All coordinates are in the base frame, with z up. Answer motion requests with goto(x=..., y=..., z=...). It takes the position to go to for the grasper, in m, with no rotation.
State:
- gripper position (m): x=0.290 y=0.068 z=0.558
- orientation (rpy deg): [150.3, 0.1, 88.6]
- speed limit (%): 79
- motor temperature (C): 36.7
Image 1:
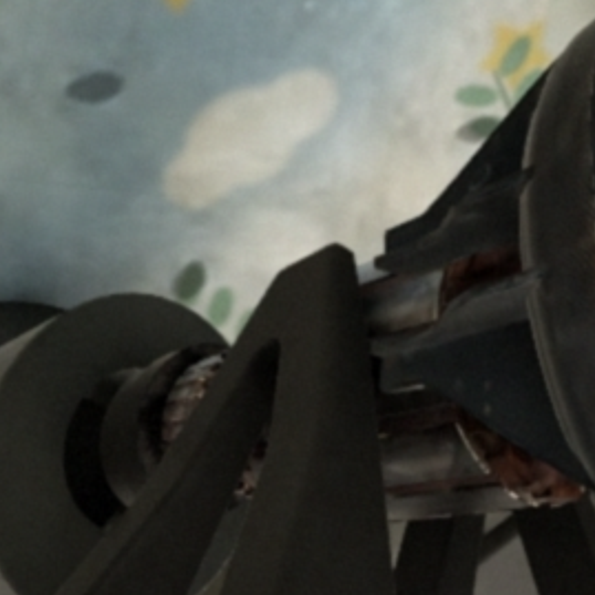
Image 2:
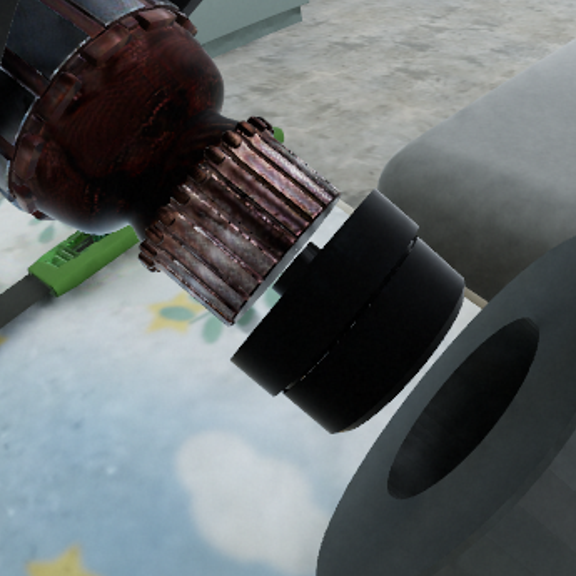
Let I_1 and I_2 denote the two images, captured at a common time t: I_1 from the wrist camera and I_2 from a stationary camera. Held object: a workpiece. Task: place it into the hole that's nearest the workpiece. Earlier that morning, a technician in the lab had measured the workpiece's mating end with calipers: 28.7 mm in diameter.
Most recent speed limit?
79%

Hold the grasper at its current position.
goto(x=0.290, y=0.068, z=0.558)
